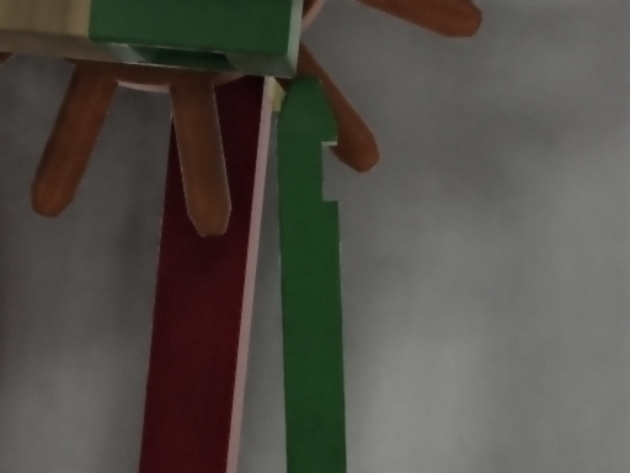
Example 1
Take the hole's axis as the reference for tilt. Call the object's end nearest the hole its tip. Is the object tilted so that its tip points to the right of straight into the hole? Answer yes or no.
no

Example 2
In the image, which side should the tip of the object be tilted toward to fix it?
Right

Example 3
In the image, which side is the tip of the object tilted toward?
Left

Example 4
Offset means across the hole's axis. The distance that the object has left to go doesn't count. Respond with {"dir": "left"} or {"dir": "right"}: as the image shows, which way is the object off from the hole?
{"dir": "right"}

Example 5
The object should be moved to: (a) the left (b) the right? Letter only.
a

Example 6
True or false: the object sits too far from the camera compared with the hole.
True

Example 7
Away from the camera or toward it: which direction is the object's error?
Away from the camera.

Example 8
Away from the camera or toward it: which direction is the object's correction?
Toward the camera.
